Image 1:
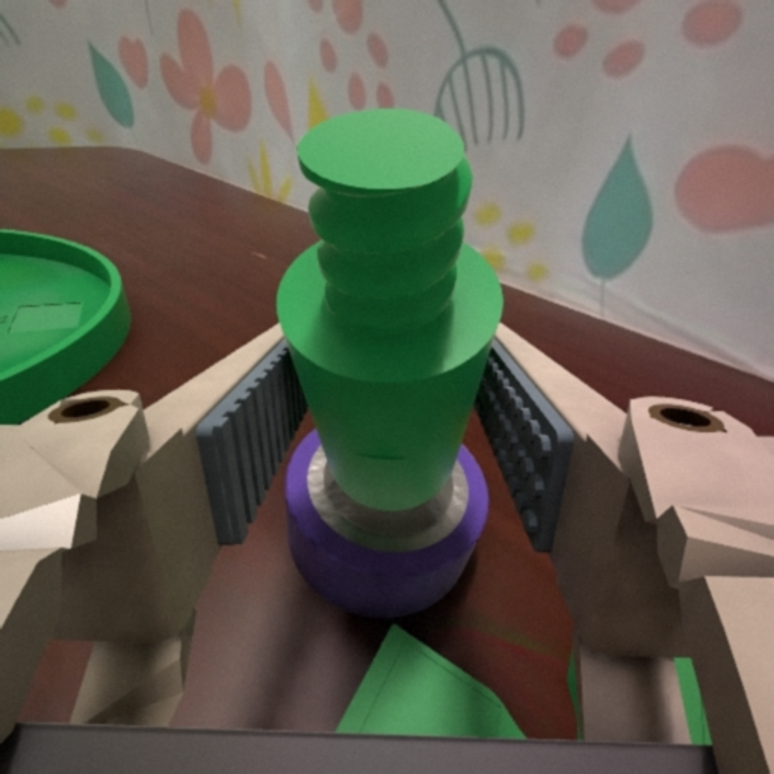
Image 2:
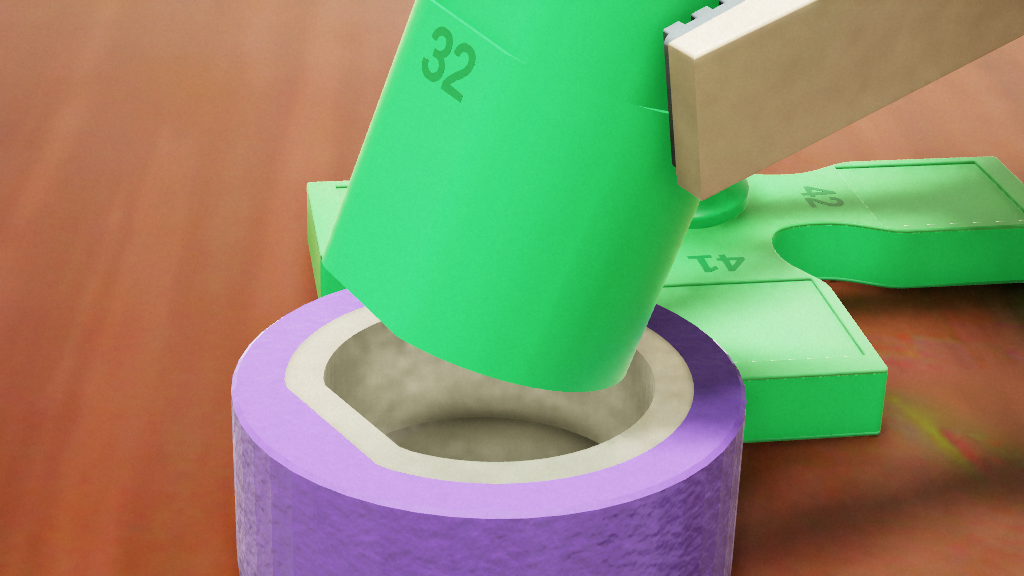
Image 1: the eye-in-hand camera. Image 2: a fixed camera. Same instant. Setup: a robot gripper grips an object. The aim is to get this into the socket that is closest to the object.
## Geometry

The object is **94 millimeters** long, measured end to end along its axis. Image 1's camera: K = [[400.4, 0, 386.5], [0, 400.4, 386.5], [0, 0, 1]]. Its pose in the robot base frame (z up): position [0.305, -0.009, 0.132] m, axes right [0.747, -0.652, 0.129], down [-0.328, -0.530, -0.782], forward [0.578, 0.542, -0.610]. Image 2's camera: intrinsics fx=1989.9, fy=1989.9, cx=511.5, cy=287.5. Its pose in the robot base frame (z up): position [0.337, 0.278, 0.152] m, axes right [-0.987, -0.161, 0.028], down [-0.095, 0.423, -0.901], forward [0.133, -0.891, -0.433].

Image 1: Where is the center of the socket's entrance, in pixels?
[389, 476]
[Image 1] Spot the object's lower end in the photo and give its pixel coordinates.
[391, 446]
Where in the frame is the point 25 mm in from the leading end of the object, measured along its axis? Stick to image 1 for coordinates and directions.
[390, 406]
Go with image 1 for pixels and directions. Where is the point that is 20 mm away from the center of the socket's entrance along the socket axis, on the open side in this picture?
[397, 434]
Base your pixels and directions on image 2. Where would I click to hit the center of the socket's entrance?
[489, 377]
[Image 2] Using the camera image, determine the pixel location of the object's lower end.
[476, 309]
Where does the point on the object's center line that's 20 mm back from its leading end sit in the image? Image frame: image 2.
[531, 170]
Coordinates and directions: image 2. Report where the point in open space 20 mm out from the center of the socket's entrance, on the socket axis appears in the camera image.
[493, 239]
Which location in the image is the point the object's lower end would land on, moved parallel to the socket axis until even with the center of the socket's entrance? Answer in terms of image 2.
[474, 386]
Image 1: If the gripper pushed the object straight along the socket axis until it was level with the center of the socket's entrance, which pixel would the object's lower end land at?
[386, 468]
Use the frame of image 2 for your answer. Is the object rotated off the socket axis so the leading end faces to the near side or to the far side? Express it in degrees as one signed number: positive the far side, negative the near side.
-6
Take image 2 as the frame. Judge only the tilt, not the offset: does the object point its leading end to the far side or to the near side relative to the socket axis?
Near side
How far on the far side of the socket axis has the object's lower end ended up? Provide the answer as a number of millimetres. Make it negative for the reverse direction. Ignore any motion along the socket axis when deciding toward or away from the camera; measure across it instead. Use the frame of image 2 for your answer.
-2.6
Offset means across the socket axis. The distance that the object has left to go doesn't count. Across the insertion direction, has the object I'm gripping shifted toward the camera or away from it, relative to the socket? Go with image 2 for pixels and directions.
It has shifted toward the camera.
